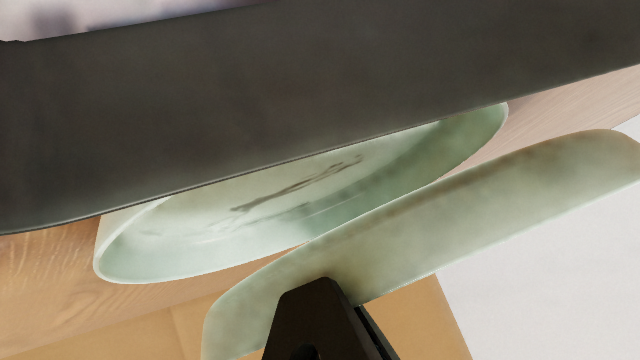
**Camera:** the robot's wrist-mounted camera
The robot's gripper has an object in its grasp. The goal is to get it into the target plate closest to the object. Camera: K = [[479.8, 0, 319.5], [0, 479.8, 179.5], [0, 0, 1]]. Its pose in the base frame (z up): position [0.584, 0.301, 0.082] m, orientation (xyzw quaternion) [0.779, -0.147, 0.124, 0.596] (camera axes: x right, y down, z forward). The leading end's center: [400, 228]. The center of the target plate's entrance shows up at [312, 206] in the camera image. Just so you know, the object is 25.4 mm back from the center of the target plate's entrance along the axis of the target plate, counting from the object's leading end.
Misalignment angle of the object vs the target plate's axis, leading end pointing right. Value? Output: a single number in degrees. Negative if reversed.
-1
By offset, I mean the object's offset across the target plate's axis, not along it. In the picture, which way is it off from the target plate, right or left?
right
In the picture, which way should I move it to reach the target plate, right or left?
left
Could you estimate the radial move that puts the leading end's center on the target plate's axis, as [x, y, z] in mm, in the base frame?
[-31.3, -12.0, 0.0]
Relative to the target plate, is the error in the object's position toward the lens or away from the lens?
Toward the lens
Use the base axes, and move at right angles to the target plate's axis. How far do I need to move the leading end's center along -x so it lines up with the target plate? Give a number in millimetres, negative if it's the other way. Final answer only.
31
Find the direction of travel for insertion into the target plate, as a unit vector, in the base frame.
[0.00, 0.00, -1.00]
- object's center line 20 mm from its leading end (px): [421, 272]
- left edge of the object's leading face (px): [226, 304]
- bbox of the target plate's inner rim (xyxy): [100, 96, 503, 282]
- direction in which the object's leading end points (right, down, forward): [-0.39, -0.88, 0.26]
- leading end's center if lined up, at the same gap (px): [333, 258]
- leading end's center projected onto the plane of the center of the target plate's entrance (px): [376, 174]
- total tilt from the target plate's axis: 1°
